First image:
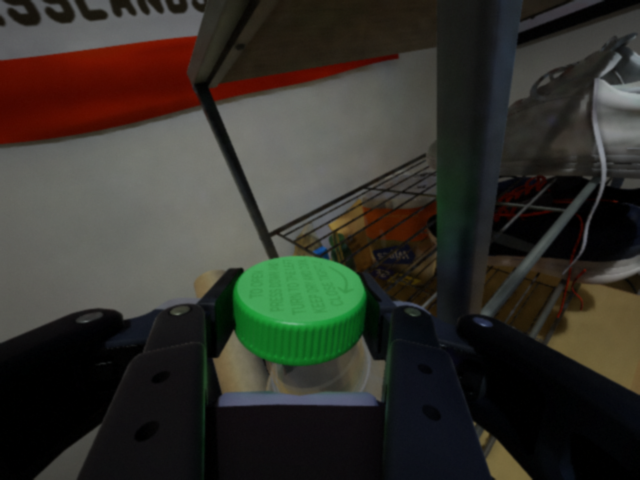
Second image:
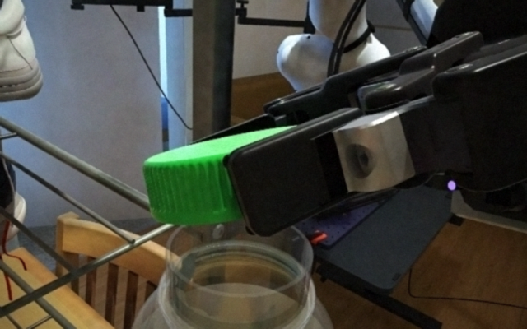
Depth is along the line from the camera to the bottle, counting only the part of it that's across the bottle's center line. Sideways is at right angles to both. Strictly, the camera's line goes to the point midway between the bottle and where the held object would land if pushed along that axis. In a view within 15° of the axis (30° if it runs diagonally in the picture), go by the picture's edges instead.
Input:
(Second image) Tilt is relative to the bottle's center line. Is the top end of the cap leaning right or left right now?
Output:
Left
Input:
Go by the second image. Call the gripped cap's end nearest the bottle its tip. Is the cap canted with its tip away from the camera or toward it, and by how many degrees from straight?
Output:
Tip toward the camera, 14.4°
